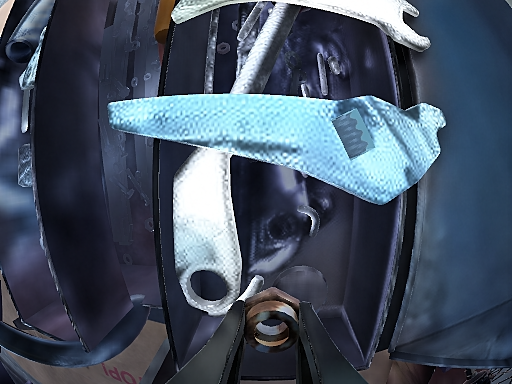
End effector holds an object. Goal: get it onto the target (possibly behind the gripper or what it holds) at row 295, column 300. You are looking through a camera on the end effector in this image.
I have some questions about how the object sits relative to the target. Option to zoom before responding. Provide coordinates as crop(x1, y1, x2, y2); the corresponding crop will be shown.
crop(150, 180, 350, 380)
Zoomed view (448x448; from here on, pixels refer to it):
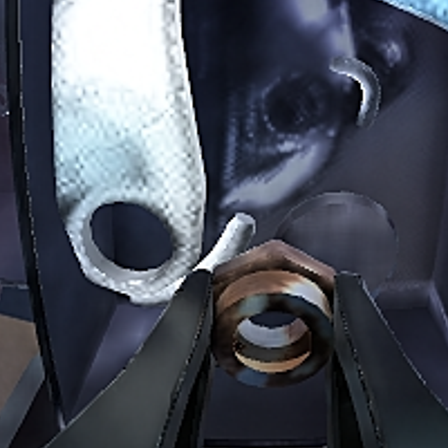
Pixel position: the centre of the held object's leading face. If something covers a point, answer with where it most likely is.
(272, 298)
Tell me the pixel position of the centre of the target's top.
(337, 259)
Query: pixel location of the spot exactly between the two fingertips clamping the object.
(273, 292)
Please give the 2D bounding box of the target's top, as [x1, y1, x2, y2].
[274, 204, 396, 307]
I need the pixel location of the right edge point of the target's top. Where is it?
(398, 245)
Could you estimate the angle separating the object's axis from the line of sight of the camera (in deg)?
31
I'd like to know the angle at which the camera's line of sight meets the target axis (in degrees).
32
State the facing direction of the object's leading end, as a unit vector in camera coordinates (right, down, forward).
[0.07, -0.01, 1.00]
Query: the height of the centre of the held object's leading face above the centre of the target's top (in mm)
20
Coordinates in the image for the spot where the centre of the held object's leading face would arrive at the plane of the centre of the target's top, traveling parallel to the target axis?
(270, 252)
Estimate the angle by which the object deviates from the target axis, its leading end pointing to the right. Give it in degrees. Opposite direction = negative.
1
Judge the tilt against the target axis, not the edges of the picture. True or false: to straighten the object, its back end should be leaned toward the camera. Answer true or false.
false
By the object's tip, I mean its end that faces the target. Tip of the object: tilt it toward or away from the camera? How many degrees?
Toward, 4°
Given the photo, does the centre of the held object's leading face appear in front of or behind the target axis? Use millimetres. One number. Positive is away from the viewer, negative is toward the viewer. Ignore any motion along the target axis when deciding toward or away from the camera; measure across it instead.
-6
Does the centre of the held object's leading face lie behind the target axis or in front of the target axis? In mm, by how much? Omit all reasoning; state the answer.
6 mm in front
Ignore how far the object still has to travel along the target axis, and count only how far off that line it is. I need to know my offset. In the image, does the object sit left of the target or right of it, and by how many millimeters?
Left of it, 15 mm
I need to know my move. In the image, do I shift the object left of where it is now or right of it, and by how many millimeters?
Right of it, 15 mm
